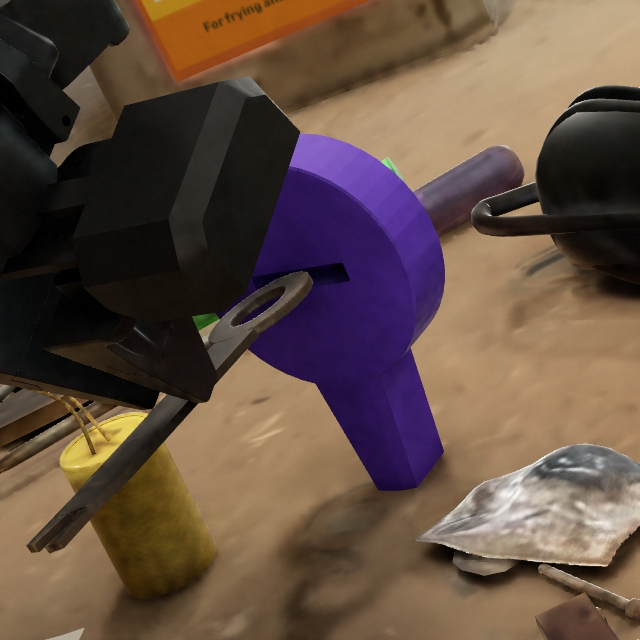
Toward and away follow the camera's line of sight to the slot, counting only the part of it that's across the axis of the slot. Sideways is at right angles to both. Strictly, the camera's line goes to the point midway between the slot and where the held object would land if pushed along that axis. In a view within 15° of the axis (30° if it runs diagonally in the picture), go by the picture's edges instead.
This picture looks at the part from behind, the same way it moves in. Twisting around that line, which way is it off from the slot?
Counterclockwise.

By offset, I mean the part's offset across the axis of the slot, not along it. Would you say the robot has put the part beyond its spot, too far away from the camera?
Yes

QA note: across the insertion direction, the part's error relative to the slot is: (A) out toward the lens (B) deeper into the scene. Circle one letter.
B

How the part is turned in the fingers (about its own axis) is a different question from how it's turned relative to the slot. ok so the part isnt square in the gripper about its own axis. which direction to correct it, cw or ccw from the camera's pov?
cw

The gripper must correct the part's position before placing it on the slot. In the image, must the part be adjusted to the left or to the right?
To the right

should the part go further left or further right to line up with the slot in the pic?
further right
